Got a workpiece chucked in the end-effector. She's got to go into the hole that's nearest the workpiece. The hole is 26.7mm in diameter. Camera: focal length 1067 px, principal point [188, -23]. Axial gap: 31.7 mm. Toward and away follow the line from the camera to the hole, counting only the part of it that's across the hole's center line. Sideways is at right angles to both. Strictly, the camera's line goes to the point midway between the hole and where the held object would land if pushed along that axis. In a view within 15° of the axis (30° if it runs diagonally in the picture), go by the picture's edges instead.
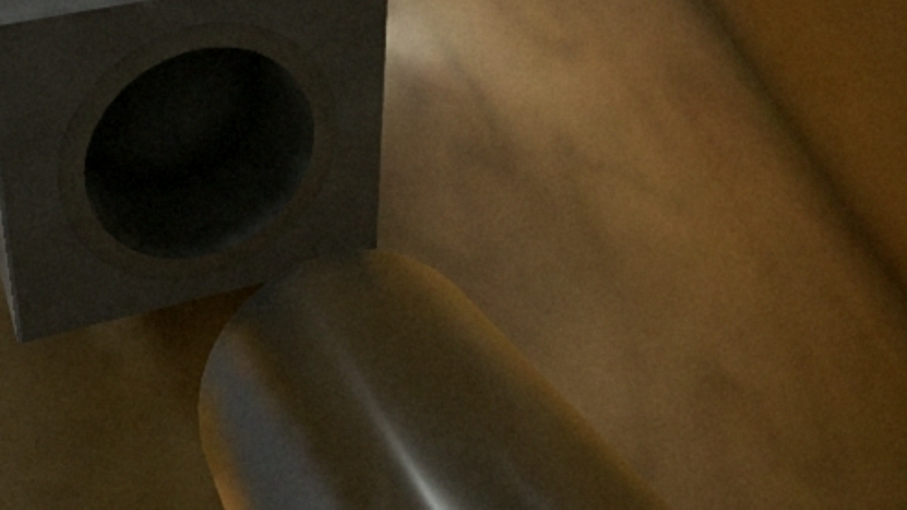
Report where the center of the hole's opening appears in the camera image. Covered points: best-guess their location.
[202, 157]
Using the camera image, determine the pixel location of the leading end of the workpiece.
[339, 381]
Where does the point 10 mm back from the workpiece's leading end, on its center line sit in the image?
[385, 454]
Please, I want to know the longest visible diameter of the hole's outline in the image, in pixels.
243 px
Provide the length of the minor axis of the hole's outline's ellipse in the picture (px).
194 px
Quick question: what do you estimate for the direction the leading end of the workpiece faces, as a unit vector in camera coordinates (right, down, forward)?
[-0.22, -0.20, 0.96]
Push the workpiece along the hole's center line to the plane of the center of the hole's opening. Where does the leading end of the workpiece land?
[216, 183]
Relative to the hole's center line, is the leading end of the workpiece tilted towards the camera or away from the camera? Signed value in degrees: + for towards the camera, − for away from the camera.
-12
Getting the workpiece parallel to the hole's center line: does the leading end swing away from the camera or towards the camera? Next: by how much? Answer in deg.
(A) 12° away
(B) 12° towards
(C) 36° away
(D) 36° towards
B
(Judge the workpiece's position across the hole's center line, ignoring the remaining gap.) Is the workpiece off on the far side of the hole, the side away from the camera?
Yes
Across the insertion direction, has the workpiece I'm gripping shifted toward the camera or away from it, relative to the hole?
It has shifted away from the camera.
